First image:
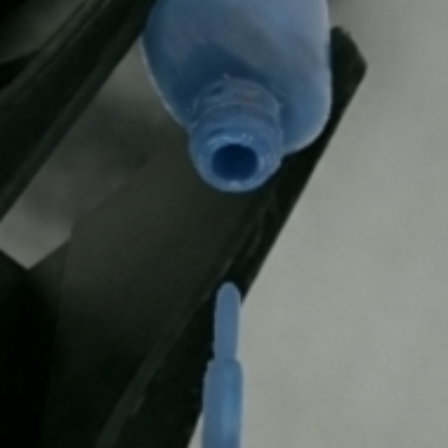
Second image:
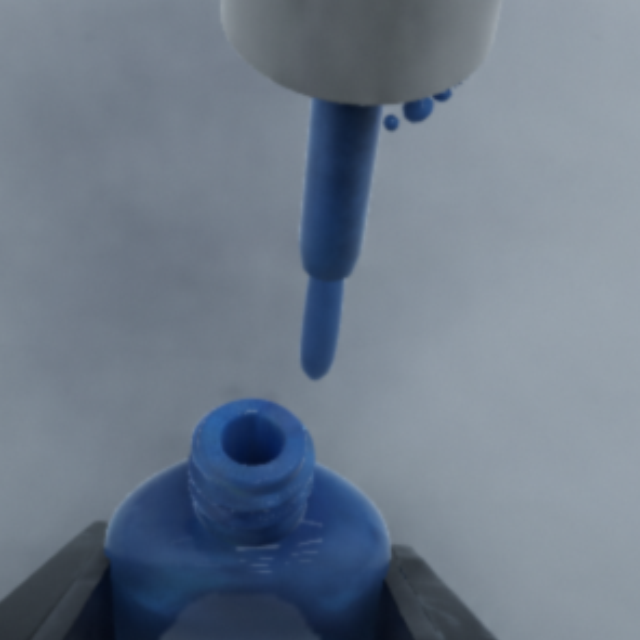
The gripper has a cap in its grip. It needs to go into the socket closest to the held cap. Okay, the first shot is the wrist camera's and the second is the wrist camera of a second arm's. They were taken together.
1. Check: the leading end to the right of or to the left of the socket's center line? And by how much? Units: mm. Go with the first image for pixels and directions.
0 mm

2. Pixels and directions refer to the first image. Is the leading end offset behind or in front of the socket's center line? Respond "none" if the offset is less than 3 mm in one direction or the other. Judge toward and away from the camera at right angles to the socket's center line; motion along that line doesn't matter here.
behind

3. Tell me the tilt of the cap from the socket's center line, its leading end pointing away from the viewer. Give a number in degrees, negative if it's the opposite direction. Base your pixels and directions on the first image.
-1

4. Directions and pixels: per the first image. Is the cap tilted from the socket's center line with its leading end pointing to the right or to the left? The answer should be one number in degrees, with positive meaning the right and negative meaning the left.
+1
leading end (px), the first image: (229,286)
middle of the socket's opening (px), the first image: (234,162)
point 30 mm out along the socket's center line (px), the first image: (231,331)
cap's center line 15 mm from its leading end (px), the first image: (224,376)
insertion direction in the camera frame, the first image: [0.00, -0.77, 0.64]
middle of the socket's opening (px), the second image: (252,438)
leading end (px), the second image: (315,374)
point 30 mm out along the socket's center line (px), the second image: (266,205)
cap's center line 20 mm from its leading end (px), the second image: (336,196)
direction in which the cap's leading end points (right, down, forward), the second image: [-0.04, 0.57, 0.82]
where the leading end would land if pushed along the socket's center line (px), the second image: (301,482)
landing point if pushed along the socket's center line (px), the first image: (231,201)
